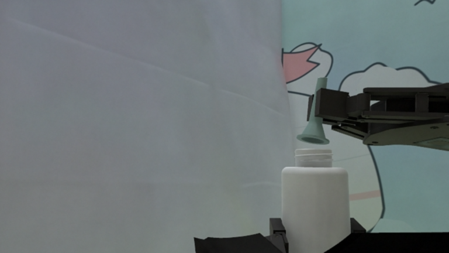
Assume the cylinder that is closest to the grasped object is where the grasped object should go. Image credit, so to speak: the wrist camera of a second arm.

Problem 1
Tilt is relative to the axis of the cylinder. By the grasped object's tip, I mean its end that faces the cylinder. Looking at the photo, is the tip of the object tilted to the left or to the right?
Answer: To the left.
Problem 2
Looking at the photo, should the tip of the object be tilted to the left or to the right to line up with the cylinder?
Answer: To the right.
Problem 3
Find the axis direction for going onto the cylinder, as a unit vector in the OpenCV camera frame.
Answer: [0.00, 0.99, -0.13]
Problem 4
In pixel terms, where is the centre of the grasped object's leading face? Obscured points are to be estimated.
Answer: (312, 140)
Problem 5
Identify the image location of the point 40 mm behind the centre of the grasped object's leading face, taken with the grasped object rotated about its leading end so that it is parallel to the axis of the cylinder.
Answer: (310, 83)
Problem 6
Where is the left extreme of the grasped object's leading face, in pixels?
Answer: (296, 137)
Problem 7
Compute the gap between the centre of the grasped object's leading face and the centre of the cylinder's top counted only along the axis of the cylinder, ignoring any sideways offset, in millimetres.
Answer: 5.9 mm
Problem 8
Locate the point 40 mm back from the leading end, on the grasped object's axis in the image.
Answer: (321, 85)
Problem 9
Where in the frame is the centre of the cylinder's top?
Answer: (313, 149)
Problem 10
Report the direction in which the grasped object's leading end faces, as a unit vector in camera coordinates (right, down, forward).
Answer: [-0.22, 0.95, -0.21]
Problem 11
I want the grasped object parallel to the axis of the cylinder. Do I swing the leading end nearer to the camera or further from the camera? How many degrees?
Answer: Further, 8°
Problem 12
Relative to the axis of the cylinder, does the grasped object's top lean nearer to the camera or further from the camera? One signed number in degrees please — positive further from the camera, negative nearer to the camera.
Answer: 8
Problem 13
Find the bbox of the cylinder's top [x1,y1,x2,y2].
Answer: [295, 148, 331, 150]
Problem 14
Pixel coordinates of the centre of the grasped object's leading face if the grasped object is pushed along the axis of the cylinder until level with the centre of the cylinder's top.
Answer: (312, 149)
